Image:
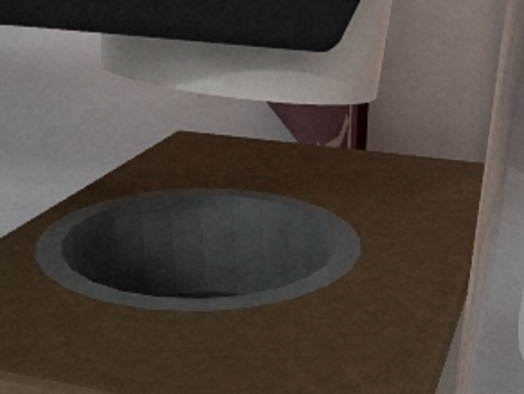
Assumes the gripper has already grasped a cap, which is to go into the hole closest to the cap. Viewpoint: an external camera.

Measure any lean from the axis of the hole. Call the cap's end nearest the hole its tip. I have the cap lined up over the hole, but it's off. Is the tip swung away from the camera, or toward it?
Toward the camera.
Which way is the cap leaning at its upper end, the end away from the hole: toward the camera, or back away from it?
Back away from it
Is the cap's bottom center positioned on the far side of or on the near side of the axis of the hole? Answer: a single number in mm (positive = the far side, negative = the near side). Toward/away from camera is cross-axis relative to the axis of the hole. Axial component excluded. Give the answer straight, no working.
8
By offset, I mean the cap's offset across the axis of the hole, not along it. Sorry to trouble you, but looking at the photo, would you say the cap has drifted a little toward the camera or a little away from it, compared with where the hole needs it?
away
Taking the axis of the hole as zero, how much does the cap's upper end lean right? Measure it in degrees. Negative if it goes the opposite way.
6
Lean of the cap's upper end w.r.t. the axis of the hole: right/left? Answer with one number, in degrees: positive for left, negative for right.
-6
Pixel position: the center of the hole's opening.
x=200, y=239
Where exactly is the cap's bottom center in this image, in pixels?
x=240, y=78
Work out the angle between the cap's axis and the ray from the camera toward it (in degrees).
83
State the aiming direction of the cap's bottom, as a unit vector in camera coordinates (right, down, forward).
[-0.12, 0.89, 0.43]
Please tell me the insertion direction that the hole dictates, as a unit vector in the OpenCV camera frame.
[-0.02, 0.85, 0.52]
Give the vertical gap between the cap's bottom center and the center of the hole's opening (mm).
20
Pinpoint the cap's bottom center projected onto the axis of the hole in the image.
x=191, y=93
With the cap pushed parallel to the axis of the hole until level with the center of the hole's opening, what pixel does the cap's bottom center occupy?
x=244, y=217
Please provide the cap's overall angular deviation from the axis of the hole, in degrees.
8
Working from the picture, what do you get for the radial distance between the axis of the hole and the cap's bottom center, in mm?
10
